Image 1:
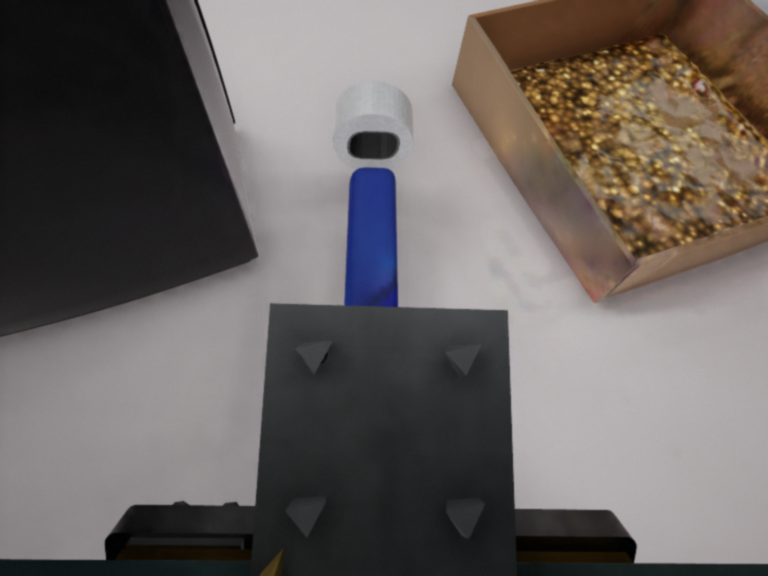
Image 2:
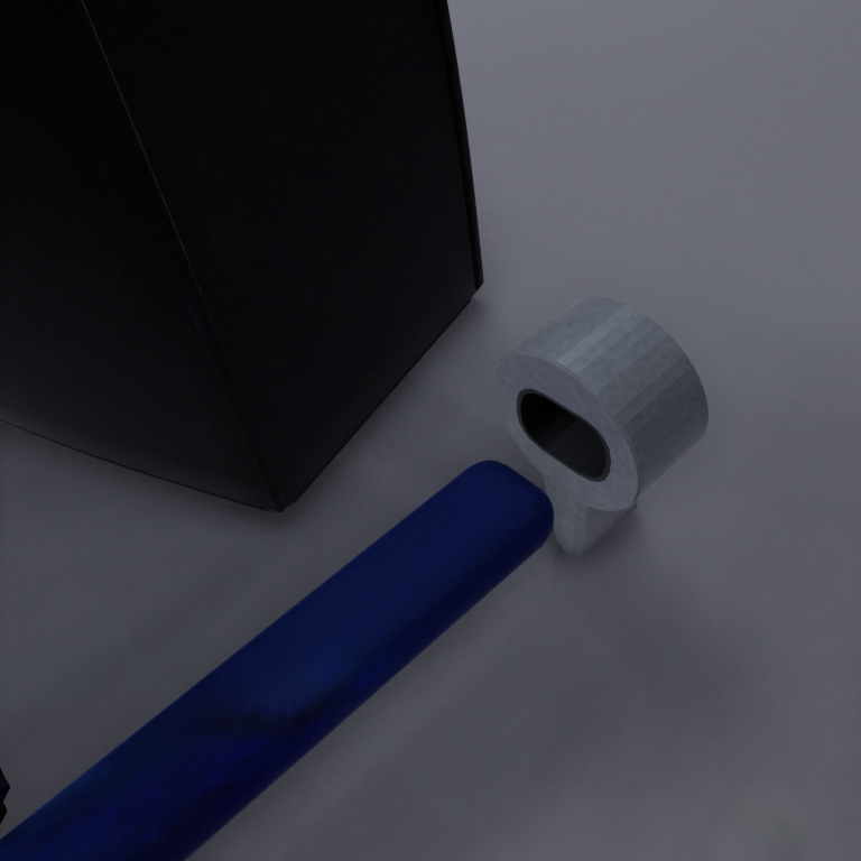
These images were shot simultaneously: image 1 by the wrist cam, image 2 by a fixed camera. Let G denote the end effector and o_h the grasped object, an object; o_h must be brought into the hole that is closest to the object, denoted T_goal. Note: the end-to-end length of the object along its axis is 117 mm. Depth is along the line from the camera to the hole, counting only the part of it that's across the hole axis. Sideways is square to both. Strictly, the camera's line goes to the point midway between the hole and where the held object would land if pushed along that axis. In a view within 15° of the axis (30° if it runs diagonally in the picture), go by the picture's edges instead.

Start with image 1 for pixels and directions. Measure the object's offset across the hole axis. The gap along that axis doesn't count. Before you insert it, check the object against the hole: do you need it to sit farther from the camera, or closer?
Closer
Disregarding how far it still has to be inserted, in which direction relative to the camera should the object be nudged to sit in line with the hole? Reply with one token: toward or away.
toward
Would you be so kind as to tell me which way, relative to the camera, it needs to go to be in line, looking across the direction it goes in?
Toward the camera
